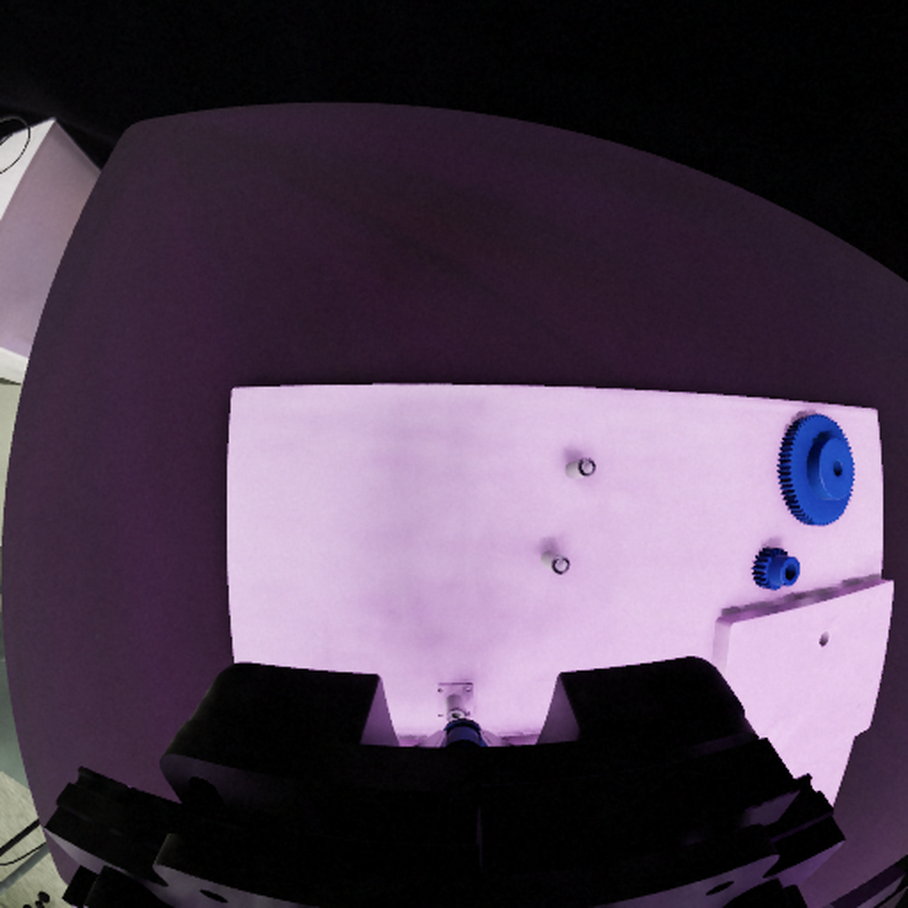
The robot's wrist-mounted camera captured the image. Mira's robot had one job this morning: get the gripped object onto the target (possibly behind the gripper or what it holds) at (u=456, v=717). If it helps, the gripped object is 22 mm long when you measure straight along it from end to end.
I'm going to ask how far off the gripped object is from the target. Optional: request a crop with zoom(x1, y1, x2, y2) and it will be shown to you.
zoom(390, 630, 570, 810)
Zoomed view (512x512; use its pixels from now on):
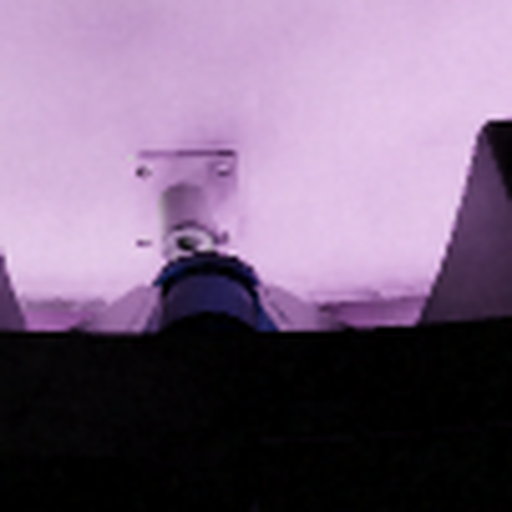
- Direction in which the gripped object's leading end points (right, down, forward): [0.01, 0.06, 1.00]
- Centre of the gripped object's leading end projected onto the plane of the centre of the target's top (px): [193, 209]
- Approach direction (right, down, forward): [-0.05, 0.10, 0.99]
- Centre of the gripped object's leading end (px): [207, 295]
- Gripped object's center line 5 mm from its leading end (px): [207, 315]

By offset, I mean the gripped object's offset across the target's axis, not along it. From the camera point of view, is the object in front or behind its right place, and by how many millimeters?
In front, 6 mm

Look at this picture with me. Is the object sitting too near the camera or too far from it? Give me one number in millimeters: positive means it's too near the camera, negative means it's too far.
+6 mm
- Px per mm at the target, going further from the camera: 5.8
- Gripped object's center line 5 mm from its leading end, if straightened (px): [210, 314]
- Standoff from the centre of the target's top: 0.026 m
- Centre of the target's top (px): [189, 248]
